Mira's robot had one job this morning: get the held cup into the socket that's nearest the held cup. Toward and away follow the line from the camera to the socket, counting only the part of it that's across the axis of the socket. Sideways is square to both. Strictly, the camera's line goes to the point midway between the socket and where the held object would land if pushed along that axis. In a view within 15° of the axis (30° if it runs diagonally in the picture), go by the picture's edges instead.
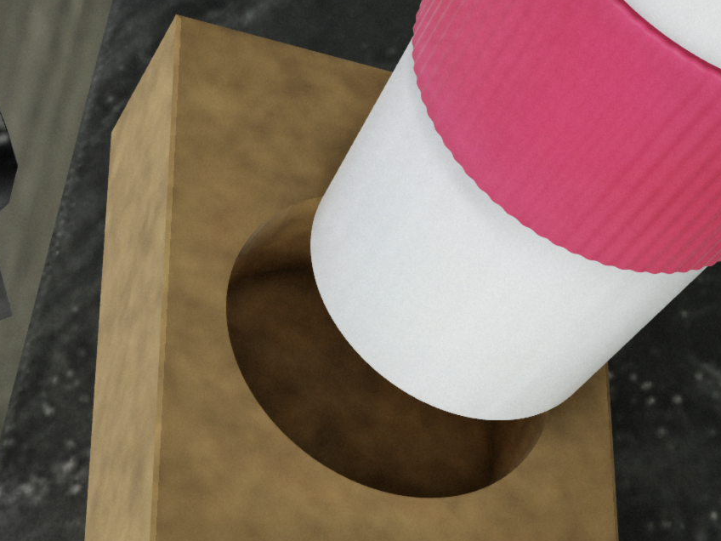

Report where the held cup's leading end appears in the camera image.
(452,289)

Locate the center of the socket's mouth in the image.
(392,341)

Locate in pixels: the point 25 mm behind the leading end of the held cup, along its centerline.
(505,221)

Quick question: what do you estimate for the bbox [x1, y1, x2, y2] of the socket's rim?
[226, 194, 551, 497]

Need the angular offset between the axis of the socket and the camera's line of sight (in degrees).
40

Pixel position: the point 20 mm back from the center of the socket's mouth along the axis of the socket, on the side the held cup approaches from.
(430,290)

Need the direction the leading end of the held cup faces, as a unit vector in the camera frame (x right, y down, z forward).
[-0.42, 0.55, 0.72]

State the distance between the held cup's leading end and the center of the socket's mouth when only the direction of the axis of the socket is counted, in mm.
2.8

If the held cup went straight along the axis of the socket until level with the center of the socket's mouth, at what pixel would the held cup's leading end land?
(447,296)

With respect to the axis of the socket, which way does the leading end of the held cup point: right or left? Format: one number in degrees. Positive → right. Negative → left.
0

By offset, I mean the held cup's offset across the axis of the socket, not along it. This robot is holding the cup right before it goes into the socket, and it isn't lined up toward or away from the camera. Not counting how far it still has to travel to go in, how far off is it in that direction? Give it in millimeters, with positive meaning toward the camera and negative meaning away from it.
-19.4 mm

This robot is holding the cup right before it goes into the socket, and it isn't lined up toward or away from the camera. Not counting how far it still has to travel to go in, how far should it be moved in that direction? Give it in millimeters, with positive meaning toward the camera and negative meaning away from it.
+19.4 mm

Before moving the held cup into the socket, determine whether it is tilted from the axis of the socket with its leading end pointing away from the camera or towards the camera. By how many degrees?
3° towards

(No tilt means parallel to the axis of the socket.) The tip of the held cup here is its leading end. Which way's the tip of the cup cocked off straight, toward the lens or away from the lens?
Toward

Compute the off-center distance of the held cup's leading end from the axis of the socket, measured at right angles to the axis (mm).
19.7
